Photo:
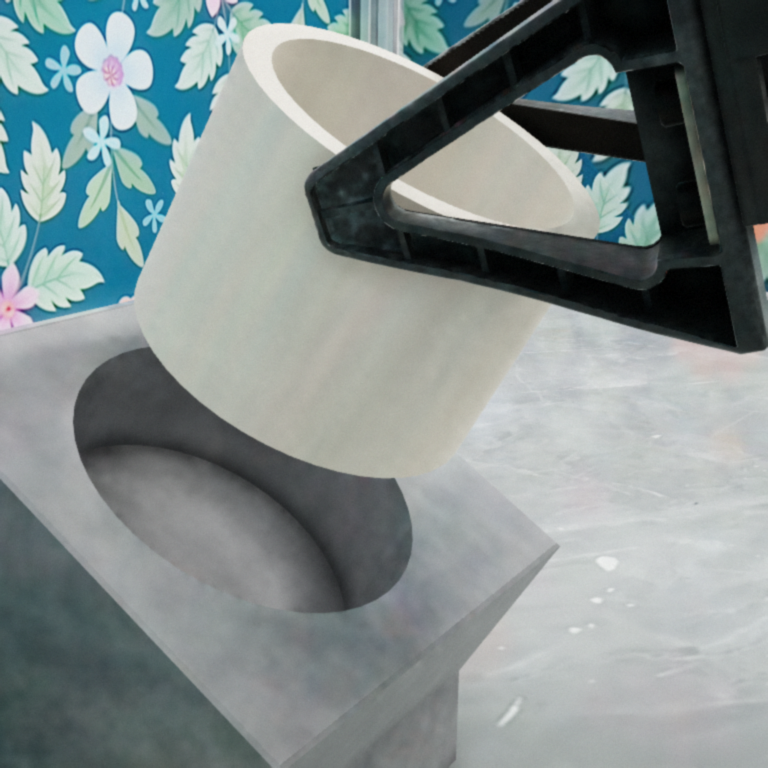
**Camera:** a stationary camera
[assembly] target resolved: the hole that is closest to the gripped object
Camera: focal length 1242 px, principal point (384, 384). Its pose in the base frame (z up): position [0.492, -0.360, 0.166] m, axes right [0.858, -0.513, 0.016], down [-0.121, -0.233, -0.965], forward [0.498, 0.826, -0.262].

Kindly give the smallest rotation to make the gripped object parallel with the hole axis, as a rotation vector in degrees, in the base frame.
[2, 1, 0]

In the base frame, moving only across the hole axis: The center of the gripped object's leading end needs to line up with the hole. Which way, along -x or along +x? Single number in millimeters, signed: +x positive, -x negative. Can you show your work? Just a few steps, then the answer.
Move right ≈ 2.8 mm, along [0.70, -0.51, -0.50]
Move farther from the camera ≈ -11.2 mm, along [0.66, 0.72, 0.20]
x: 2.8 × 0.7 + -11.2 × 0.66 = -5.4 mm
Answer: -5.4

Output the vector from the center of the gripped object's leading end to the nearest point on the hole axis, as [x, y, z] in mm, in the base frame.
[-5.5, -9.5, -3.7]

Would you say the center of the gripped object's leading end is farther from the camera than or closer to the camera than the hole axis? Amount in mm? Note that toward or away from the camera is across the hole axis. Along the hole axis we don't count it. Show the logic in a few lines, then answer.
Leading end at (305, 353), hole at (251, 468)
Gap along the axis ≈ 26.3 mm
Pushed straight in, it lands at (255, 437)
Its miss has a component of 28.2 px farther from the camera
Scale that way ≈ 2.51 px/mm
Offset = 28.2 / 2.51 = 11.2 mm
Answer: 11.2 mm farther

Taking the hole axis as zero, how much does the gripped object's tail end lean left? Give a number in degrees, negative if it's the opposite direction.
2

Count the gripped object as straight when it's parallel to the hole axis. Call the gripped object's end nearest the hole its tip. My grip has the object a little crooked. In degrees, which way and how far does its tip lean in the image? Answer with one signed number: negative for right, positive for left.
-2°

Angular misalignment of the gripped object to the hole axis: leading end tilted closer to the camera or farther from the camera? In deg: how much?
1° closer

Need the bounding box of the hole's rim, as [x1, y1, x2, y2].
[74, 345, 411, 612]

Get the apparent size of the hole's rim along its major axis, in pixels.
372

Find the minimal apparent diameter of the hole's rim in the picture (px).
219

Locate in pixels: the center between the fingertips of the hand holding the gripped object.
(378, 147)

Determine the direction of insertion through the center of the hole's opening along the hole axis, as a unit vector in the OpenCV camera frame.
[-0.48, 0.73, 0.49]

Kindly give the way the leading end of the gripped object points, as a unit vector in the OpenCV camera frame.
[-0.45, 0.76, 0.47]
